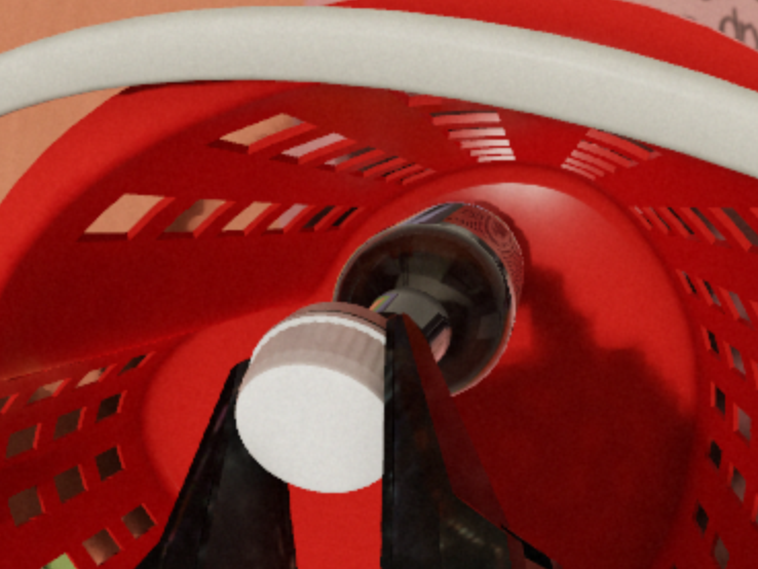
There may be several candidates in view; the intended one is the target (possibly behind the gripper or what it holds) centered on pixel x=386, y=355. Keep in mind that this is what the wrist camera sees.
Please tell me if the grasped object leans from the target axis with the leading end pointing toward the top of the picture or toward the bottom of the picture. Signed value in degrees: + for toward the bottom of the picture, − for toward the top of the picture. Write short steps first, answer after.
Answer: Leading end at (342, 366)
10 mm back along its center line: (325, 408)
If it were straight, that would be at (319, 390)
The difference has a component of 19.2 px toward the bottom of the picture
At about 7.27 px/mm, that's 19.2 / 7.27 = 2.6 mm
Its tail end leans asin(2.6 / 10) = 15° that way, so its leading end points toward the top of the picture
Final answer: -15
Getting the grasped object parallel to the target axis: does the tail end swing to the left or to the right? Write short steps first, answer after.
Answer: Leading end at (342, 366)
10 mm back along its center line: (325, 408)
If it were straight, that would be at (319, 390)
The difference has a component of 4.3 px to the right
At about 7.68 px/mm, that's 4.3 / 7.68 = 0.6 mm
Its tail end leans asin(0.6 / 10) = 3° that way, so its leading end points to the left
Final answer: left
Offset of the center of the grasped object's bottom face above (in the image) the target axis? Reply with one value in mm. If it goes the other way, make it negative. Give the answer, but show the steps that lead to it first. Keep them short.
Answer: Leading end at (342, 366), target at (386, 355)
Gap along the axis ≈ 13.8 mm
Pushed straight on, it lands at (368, 340)
Its miss has a component of 13.7 px toward the top of the picture
Scale that way ≈ 6.04 px/mm
Offset = 13.7 / 6.04 = 2.3 mm
Final answer: 2.3
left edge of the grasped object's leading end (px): (269, 361)
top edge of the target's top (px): (386, 311)
